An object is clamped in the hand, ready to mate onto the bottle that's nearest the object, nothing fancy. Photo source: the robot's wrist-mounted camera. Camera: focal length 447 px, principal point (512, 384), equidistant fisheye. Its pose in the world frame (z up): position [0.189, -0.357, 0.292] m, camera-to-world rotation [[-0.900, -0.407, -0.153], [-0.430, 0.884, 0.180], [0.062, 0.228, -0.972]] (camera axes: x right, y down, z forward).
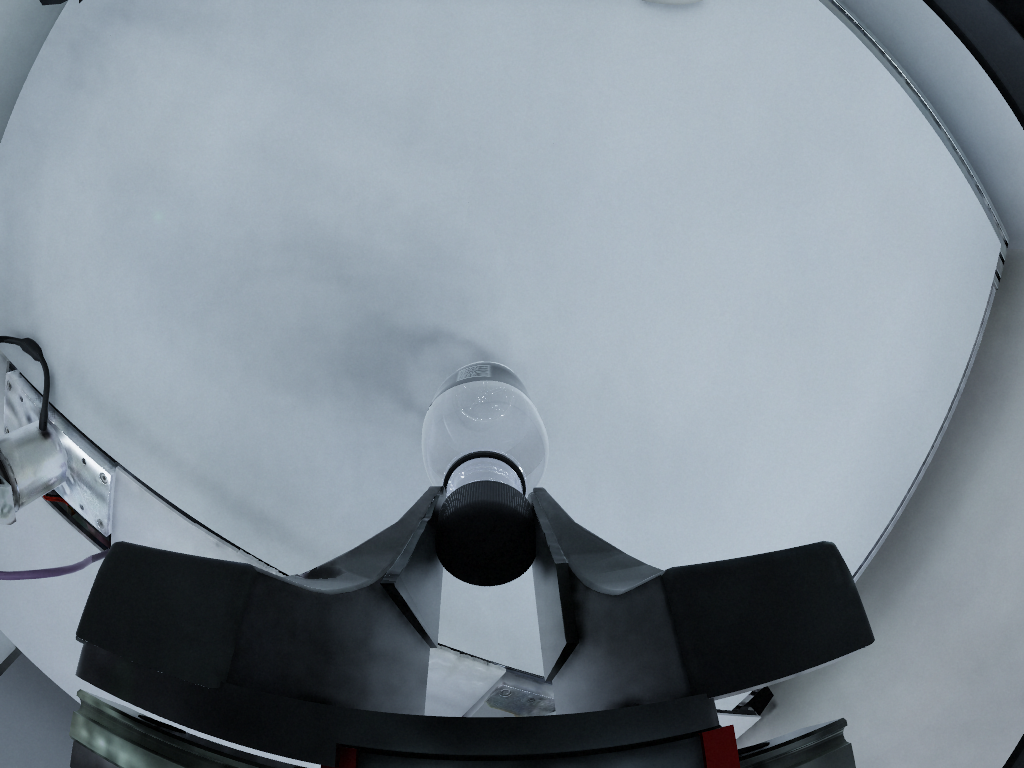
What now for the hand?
Shift the object 3.2 mm away from the viewer. Then push it straight on.
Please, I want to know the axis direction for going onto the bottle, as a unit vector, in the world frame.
[0.00, 0.00, -1.00]
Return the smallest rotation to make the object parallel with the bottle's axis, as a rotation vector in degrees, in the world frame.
[0, -1, 0]
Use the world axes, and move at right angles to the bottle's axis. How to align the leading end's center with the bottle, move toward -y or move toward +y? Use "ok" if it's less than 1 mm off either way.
+y
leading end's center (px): (486, 523)
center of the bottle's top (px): (484, 509)
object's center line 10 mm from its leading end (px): (486, 540)
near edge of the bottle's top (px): (484, 476)
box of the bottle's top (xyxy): [448, 477, 521, 539]
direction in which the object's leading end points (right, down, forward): [-0.04, -0.23, 0.97]
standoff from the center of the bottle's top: 14.4 mm
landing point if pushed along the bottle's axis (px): (486, 501)
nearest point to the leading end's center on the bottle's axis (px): (485, 531)
